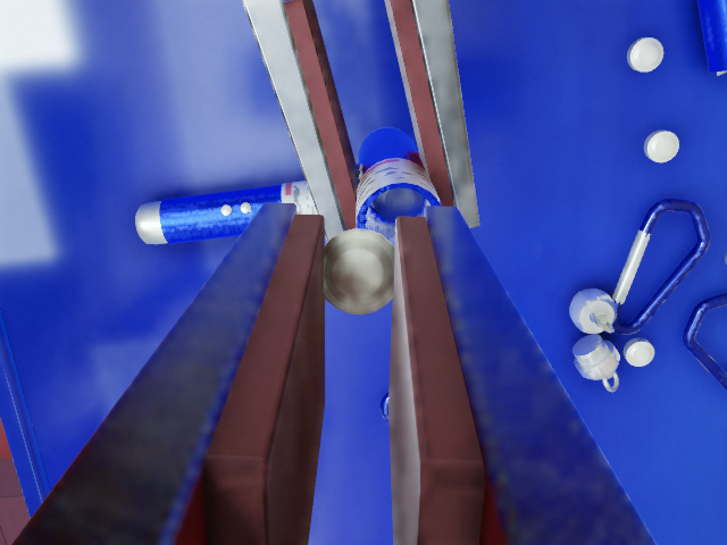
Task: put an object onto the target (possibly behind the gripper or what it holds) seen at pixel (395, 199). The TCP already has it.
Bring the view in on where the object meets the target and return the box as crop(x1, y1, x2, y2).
crop(230, 70, 520, 360)
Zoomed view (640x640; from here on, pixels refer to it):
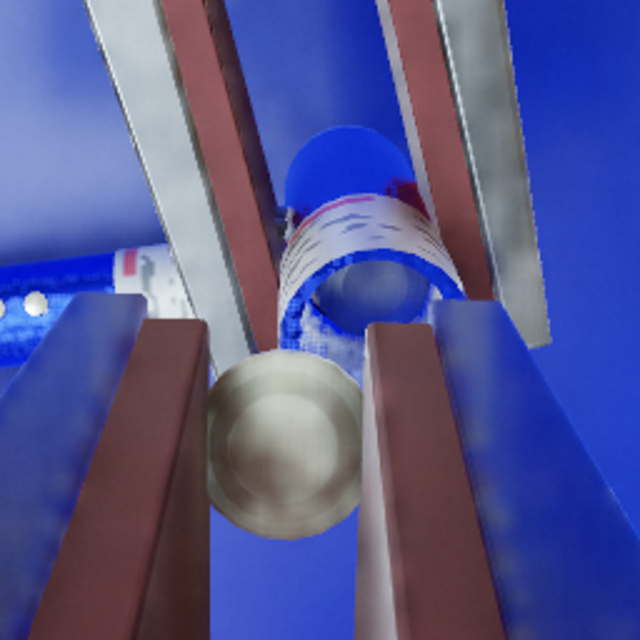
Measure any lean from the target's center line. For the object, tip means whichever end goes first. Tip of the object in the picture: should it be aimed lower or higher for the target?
higher
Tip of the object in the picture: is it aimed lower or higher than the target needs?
lower
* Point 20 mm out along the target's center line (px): (373, 361)
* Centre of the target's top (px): (365, 285)
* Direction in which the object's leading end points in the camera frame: [0.02, -0.11, 0.99]
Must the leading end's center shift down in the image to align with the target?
Yes
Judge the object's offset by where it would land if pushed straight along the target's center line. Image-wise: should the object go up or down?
Down
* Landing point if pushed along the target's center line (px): (300, 246)
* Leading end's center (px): (286, 440)
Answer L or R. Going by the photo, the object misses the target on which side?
L
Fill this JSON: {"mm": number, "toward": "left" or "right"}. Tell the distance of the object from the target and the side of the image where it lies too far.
{"mm": 5, "toward": "left"}
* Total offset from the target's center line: 6 mm
